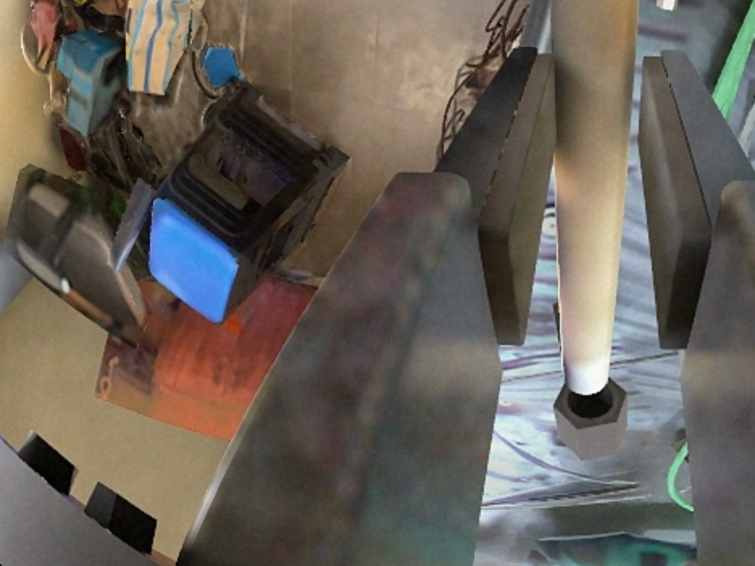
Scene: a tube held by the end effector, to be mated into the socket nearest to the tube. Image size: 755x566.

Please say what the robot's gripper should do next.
Tilt the tube's tail end 3° left and 6° to the far side, pivoting on its leading end. Shift the tube 0.8 mm right and 2.3 mm to the near side. Then guide it straight in.
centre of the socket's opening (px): (590, 399)
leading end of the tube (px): (585, 375)
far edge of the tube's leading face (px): (584, 356)
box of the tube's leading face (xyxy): [562, 356, 608, 395]
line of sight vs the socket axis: 32°
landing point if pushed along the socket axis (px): (587, 394)
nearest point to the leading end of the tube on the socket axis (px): (588, 381)
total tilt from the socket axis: 7°
